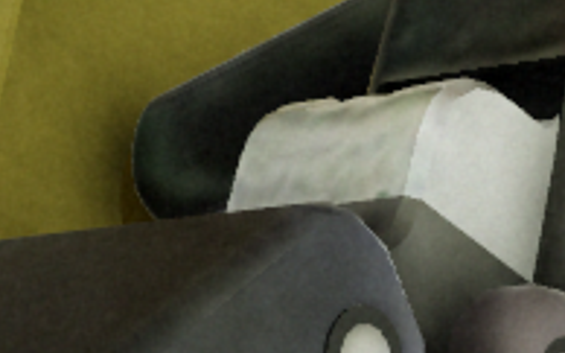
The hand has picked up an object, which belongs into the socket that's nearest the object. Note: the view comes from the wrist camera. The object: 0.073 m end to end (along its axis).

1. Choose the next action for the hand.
Tilt the object's tail end 3° up in the image, pivoting on its leading end. Shift the object 4 mm down in the image. Then push it straight in.
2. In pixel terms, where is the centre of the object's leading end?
[161, 170]
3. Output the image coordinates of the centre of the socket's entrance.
[175, 216]
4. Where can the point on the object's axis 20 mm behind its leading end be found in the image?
[339, 80]
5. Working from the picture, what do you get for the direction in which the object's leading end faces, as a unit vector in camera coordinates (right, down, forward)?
[-0.79, 0.43, 0.43]
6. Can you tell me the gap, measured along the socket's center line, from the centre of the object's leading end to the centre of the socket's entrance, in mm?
1 mm
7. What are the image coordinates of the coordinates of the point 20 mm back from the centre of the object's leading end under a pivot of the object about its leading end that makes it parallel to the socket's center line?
[332, 69]
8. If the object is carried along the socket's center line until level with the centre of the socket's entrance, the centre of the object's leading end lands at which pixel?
[153, 175]
